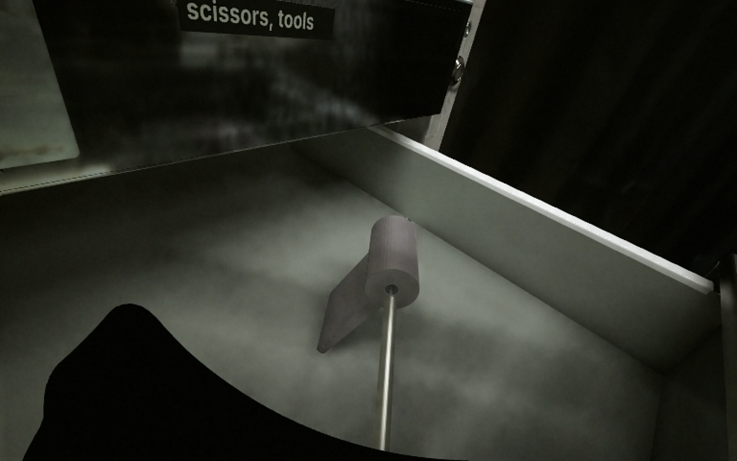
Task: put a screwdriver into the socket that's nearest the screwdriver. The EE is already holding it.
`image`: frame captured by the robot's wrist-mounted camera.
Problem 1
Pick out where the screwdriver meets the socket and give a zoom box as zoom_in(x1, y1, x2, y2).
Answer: zoom_in(340, 250, 450, 360)
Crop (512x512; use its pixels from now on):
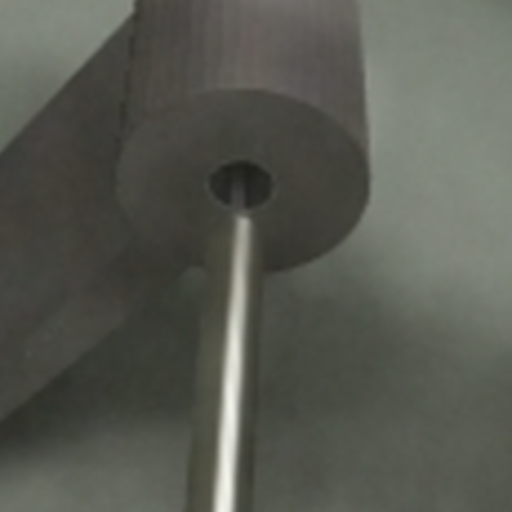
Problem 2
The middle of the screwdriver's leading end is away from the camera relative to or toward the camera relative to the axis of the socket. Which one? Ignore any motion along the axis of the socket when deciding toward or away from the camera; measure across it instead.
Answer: Toward
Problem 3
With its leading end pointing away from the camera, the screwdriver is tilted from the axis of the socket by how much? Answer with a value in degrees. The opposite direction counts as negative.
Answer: -1
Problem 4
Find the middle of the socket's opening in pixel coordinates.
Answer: (241, 185)
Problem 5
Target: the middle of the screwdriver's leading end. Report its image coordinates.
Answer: (237, 227)
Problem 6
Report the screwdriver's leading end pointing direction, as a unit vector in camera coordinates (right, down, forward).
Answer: [0.10, -0.57, 0.82]
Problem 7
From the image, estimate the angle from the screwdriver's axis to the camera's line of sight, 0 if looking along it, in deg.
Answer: 46
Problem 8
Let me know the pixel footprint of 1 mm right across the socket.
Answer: 11.6
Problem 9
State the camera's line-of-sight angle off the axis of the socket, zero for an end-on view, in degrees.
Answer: 44
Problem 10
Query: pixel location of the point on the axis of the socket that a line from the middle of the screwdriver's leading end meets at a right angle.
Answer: (240, 244)
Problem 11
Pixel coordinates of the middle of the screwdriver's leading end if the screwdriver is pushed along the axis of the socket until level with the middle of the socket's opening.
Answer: (239, 168)
